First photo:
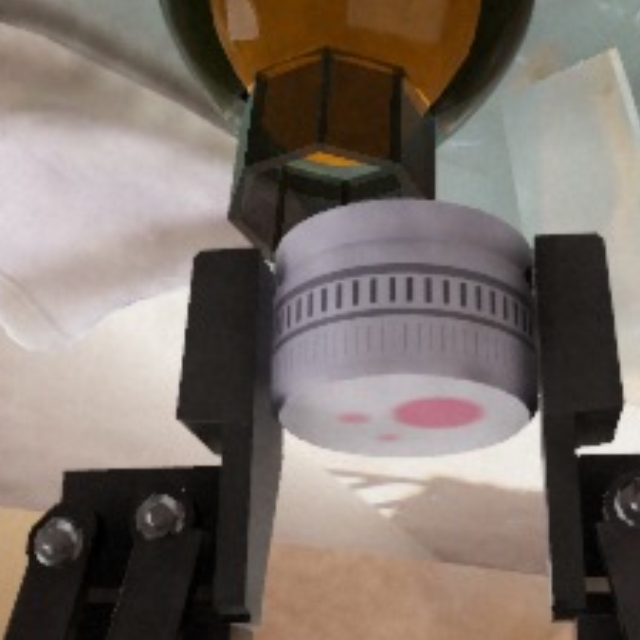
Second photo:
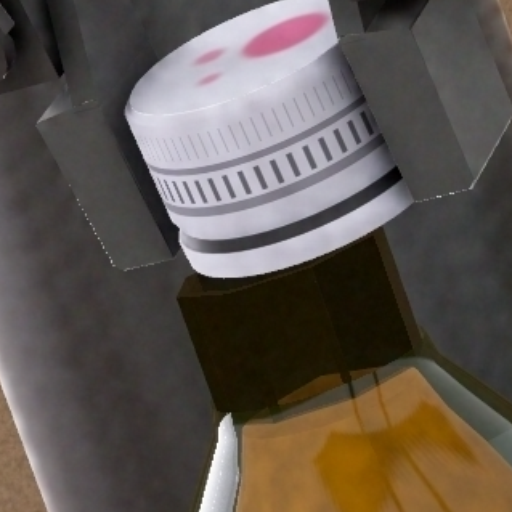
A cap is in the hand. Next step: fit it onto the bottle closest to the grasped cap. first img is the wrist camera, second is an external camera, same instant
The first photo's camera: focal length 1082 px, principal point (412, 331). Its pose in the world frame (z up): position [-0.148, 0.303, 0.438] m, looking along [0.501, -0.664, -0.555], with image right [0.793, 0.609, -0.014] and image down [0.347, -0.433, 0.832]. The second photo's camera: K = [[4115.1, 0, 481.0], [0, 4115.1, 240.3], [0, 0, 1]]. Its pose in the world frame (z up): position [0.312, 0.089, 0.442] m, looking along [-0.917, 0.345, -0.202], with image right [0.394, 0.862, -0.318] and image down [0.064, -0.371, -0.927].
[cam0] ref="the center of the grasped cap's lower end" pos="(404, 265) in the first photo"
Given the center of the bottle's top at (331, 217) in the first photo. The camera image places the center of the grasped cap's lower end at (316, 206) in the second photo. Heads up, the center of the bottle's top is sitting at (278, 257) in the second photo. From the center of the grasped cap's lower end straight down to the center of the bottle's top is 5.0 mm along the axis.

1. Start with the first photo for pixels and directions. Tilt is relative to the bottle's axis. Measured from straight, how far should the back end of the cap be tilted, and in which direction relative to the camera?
9.8°, toward the camera
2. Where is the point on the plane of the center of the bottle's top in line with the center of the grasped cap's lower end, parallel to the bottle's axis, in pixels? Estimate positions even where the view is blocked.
(404, 230)
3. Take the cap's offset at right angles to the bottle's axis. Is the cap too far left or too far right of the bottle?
right
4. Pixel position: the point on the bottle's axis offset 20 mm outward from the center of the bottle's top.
(320, 367)
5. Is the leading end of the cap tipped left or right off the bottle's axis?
left
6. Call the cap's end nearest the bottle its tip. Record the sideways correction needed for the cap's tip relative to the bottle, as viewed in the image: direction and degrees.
Right, 1.7°
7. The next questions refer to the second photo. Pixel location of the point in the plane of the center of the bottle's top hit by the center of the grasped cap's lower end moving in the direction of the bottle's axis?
(332, 250)
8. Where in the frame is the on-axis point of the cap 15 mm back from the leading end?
(260, 81)
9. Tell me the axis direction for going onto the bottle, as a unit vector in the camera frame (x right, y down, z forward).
[0.32, 0.93, 0.20]
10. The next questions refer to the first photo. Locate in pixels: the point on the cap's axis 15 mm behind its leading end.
(404, 390)
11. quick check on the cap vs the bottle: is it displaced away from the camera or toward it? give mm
away from the camera, 1.7 mm
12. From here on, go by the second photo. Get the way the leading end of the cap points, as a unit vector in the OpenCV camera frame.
[0.37, 0.86, 0.35]
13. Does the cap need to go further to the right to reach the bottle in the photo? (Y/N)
N
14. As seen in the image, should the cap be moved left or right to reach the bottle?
Left
